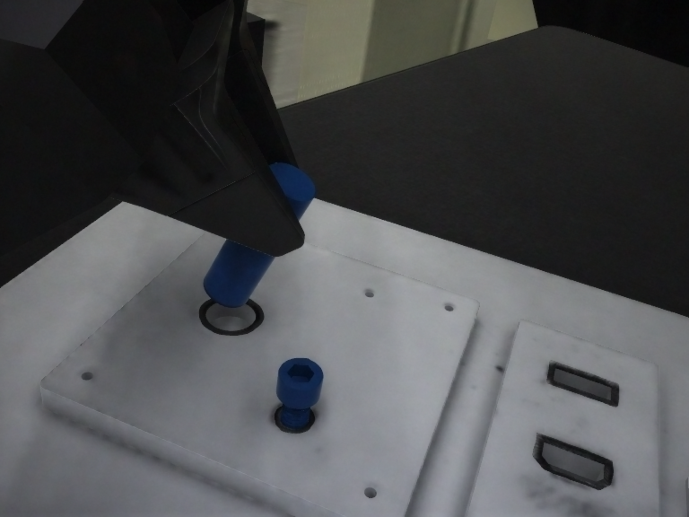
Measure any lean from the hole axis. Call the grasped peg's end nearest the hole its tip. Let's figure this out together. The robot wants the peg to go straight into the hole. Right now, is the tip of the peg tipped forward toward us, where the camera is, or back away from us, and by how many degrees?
Back away from us, 8 degrees.
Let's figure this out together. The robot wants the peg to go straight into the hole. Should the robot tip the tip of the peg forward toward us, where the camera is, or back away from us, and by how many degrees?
Forward toward us, 8 degrees.
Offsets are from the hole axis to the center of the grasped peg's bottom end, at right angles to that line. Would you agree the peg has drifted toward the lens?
Yes
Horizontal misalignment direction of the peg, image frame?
left
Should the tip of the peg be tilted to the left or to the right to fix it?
The tip should be tilted to the right.
